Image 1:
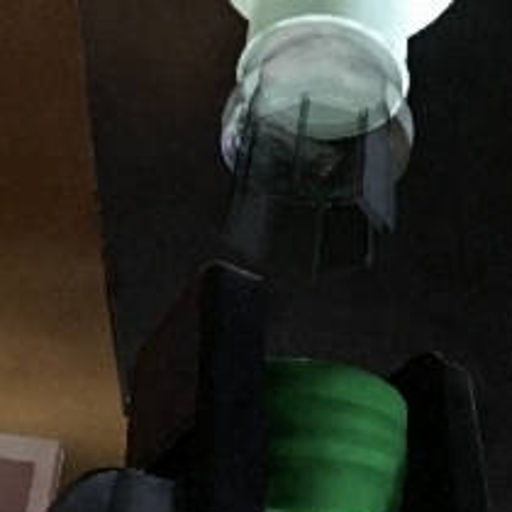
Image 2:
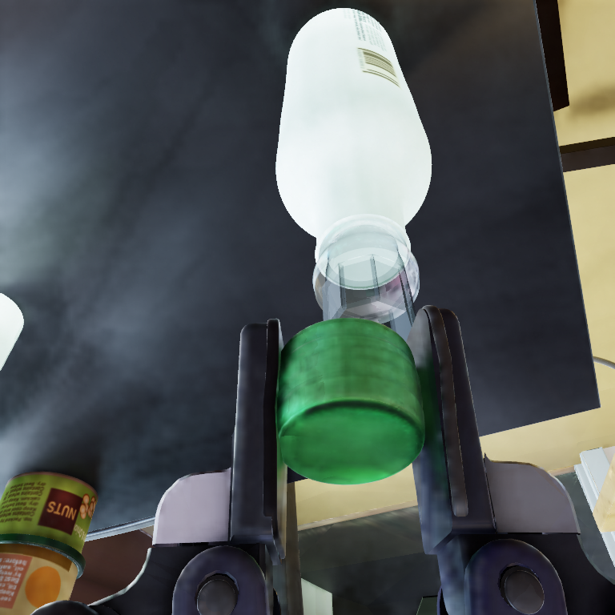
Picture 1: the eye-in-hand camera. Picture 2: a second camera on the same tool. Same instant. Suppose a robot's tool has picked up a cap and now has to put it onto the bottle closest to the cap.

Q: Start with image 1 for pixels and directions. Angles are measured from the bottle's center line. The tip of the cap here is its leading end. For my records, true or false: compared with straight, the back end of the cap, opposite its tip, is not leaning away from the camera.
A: False

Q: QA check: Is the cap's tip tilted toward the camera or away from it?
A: The tip is tilted 2° toward the camera.

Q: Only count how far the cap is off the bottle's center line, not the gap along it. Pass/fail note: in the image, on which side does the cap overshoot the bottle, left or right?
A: Right

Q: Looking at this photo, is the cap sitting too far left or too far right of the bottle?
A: It's sitting too far right.

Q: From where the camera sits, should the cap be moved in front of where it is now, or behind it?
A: in front

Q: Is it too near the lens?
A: No
